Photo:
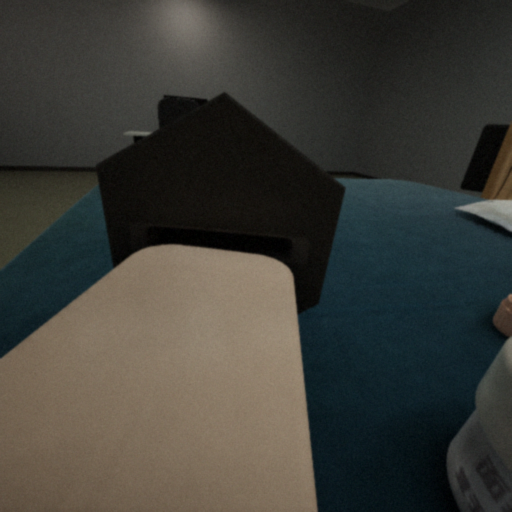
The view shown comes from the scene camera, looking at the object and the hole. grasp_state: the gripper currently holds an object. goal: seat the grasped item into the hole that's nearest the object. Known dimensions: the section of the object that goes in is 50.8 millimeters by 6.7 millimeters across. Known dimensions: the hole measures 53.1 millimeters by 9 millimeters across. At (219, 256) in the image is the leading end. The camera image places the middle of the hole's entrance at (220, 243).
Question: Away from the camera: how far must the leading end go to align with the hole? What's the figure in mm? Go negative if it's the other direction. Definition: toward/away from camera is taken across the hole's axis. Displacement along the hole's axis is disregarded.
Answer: -2.2
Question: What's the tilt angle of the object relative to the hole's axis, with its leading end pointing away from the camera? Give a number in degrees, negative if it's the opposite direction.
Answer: 0
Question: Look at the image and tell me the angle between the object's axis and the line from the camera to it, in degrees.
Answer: 27°
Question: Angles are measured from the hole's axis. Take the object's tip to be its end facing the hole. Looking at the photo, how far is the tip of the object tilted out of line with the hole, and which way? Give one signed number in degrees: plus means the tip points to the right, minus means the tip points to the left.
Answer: 4°
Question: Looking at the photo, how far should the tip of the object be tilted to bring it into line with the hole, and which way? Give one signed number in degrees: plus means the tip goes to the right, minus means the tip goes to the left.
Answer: -4°
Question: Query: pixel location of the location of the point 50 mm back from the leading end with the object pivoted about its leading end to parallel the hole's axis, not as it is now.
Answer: (179, 380)
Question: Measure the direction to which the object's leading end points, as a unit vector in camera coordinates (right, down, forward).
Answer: [0.08, -0.41, 0.91]
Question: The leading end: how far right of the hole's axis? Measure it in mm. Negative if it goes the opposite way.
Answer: 1.0
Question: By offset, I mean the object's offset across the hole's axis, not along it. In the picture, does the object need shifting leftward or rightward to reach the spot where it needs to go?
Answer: It needs shifting leftward.
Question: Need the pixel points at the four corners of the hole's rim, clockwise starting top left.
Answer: (145, 225), (294, 238), (290, 260), (148, 248)
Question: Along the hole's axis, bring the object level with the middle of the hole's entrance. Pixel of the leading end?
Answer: (221, 249)
